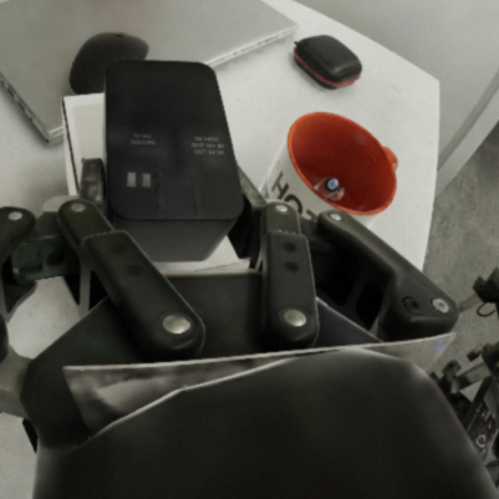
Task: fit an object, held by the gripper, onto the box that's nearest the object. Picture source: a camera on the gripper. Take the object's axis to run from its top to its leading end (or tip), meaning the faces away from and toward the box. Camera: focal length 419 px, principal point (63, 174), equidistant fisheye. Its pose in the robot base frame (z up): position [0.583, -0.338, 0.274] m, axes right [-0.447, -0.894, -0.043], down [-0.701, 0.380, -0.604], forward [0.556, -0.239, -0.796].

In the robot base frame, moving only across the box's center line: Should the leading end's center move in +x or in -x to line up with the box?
+x
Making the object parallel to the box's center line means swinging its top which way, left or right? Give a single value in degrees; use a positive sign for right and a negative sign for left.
-1.3
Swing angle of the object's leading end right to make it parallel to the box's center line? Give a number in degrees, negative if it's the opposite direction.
1.3
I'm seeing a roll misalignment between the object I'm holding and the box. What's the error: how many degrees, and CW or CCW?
9.7° CW
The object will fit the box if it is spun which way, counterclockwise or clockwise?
counterclockwise
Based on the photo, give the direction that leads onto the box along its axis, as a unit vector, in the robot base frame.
[0.00, 0.00, -1.00]
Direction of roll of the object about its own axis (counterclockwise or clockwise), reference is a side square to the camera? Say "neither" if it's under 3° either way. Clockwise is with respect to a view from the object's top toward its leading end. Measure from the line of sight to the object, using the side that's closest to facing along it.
counterclockwise
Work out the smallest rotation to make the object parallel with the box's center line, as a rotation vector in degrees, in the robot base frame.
[3, 5, 0]
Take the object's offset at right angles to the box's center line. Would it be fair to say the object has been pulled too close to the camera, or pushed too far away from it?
pulled
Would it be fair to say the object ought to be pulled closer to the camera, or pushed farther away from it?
pushed
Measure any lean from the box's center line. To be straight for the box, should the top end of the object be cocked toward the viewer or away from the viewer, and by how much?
Away from the viewer, 5.1°
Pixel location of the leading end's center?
(155, 183)
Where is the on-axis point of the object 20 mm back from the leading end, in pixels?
(162, 158)
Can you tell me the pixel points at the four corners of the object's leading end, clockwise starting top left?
(102, 117), (195, 119), (215, 262), (102, 262)
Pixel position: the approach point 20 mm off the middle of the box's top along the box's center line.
(153, 144)
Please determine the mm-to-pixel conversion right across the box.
1.8
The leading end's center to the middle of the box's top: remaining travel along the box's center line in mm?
32 mm
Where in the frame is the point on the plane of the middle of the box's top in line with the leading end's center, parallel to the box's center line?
(146, 220)
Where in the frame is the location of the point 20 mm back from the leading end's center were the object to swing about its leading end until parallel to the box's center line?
(161, 154)
